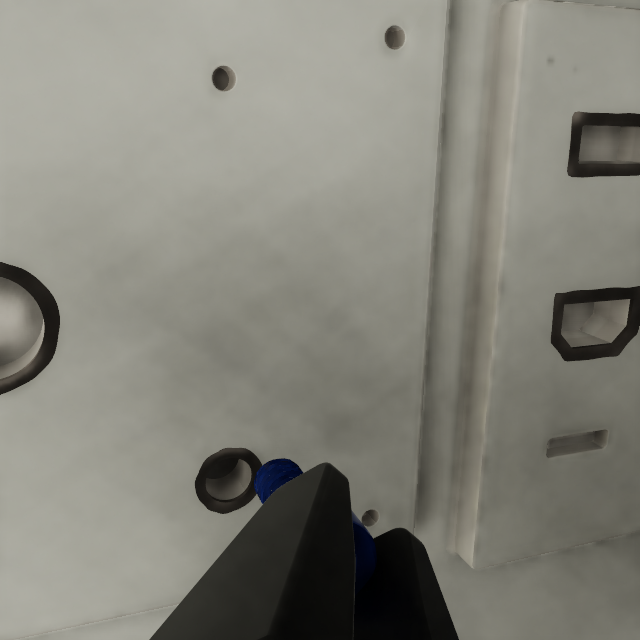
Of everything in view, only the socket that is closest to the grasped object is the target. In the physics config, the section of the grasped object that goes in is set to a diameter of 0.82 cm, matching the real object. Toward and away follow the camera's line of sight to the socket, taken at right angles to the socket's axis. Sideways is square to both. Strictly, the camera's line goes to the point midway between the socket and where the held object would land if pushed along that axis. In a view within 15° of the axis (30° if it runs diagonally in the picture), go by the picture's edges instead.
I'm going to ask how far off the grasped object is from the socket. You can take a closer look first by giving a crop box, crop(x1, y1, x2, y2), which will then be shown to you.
crop(170, 360, 350, 540)
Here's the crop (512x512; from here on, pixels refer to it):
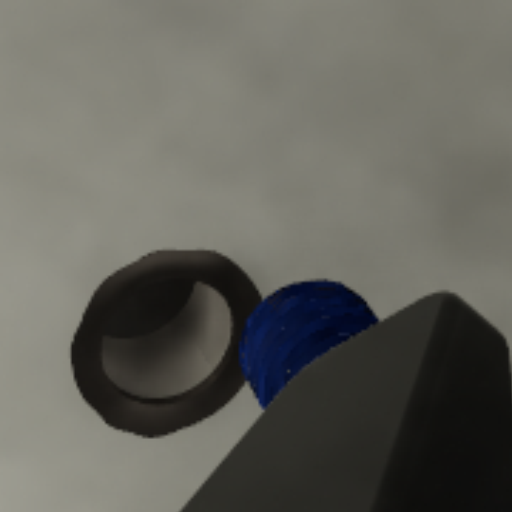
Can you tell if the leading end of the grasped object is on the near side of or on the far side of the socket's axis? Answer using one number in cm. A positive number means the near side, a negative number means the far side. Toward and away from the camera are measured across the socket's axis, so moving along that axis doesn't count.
0.2
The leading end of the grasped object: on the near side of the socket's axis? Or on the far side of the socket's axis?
Near side
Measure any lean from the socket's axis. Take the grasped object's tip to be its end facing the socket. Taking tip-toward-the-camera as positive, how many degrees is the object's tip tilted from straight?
-6 degrees
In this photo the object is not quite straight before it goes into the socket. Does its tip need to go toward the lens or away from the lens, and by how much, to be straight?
Toward the lens, 6°
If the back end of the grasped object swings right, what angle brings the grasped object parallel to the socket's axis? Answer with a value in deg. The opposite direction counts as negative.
1
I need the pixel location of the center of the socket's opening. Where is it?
(169, 342)
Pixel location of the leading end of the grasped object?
(306, 341)
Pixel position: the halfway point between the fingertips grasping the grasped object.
(477, 427)
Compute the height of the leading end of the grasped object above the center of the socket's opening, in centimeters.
1.2 cm
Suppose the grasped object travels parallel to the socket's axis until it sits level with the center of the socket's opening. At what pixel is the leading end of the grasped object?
(245, 252)
